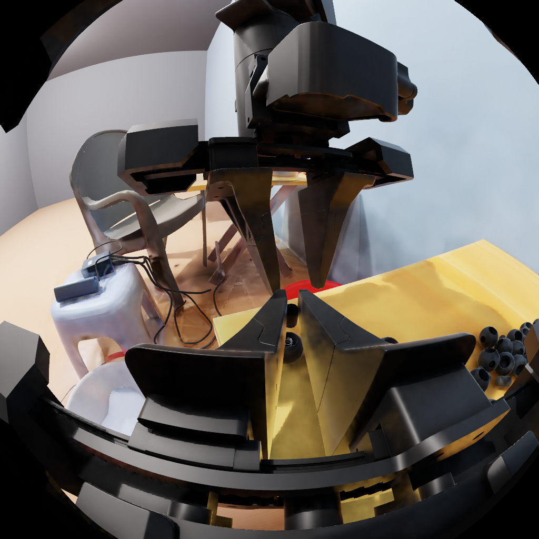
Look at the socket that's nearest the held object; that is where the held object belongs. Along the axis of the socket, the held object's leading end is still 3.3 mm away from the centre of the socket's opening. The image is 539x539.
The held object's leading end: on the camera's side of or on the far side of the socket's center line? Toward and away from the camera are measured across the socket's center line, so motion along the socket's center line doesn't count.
Far side
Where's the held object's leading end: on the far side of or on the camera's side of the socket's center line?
Far side
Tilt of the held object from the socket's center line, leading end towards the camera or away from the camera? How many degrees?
Away, 14°
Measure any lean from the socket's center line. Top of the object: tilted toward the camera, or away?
Toward
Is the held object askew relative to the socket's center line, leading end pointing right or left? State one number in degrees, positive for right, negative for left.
0
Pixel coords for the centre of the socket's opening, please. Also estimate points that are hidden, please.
(288, 339)
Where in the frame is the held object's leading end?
(290, 322)
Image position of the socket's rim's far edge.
(289, 332)
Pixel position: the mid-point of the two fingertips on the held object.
(290, 299)
